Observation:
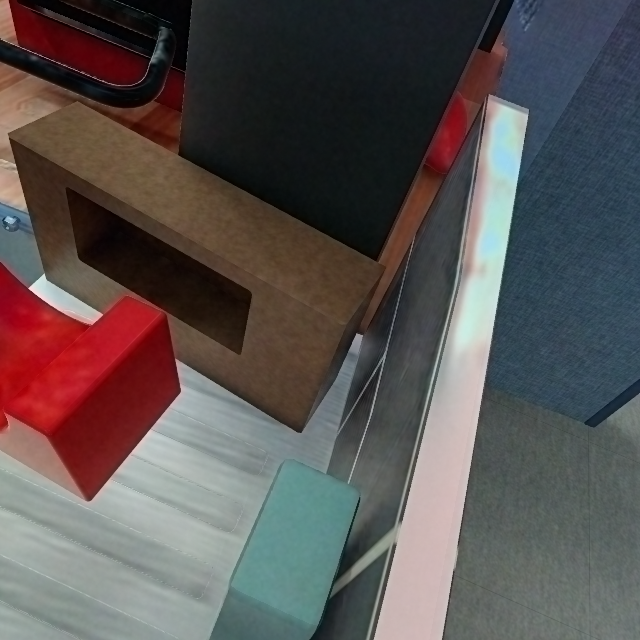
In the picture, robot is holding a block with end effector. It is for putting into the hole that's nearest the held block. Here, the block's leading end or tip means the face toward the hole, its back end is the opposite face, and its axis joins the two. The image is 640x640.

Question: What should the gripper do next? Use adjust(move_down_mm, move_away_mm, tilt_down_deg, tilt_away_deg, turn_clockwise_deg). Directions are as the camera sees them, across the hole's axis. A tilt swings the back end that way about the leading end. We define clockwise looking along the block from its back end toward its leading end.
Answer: adjust(9.0, 14.2, -2, -1, 7)
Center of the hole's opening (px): [156, 274]
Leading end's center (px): [64, 300]
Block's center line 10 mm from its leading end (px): [29, 330]
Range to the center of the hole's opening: 15.8 cm
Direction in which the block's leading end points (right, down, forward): [0.44, -0.65, 0.62]
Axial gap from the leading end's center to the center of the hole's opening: 3.12 cm
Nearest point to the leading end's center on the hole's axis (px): [73, 344]
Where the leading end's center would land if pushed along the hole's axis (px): [155, 230]
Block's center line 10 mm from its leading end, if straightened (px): [27, 328]
